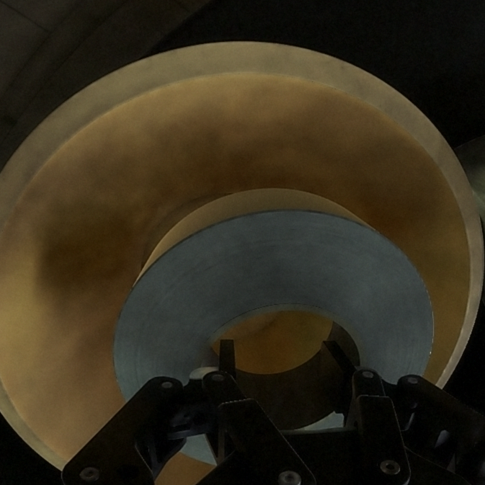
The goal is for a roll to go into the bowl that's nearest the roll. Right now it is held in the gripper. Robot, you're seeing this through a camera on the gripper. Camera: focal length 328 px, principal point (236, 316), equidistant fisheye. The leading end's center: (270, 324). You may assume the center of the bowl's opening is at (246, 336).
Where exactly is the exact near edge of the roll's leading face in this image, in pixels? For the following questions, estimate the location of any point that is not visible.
(226, 195)

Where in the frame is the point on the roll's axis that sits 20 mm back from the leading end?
(274, 345)

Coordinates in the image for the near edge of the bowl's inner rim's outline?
(167, 131)

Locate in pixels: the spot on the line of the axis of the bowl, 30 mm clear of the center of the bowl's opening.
(254, 365)

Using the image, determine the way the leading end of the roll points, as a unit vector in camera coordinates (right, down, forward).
[-0.03, -0.52, 0.86]

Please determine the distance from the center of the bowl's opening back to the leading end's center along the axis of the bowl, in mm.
13.4

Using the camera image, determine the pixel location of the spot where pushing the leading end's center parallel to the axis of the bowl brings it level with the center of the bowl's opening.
(265, 313)

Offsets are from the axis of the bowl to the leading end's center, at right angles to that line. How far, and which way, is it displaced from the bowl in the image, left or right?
15.9 mm right

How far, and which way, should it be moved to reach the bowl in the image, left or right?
15.9 mm left

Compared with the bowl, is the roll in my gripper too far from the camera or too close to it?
It's too close to the camera.

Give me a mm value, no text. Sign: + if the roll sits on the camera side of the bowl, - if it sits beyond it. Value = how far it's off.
11.3

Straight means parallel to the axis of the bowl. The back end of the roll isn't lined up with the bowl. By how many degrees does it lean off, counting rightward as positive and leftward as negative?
-6°
